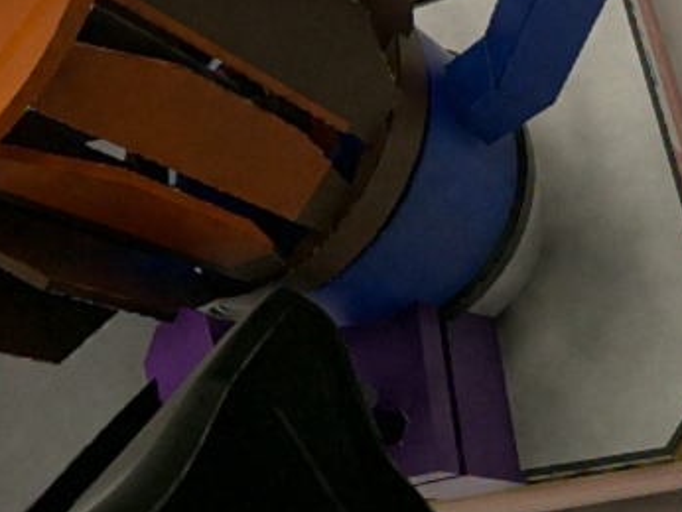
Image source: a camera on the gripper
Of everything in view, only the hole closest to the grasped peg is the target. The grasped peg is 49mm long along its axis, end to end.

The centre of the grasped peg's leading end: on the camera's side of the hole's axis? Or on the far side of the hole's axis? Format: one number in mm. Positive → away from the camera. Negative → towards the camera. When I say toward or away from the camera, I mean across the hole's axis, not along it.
2.3
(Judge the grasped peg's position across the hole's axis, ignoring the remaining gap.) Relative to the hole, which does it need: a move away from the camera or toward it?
toward
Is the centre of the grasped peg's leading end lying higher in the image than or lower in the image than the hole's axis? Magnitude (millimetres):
Higher, 4.0 mm
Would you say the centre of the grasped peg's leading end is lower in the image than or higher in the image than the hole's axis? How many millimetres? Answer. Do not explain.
Higher, 4.0 mm
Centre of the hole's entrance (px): (386, 424)
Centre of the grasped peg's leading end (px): (372, 398)
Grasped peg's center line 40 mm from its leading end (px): (220, 365)
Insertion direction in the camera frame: [0.59, 0.34, 0.73]
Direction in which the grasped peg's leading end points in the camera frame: [0.60, 0.33, 0.73]
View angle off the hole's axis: 35 degrees
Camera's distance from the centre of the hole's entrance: 17.9 cm
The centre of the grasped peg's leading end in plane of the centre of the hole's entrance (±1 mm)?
No
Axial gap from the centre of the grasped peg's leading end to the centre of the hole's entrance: 2.7 mm
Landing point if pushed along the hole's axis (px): (380, 400)
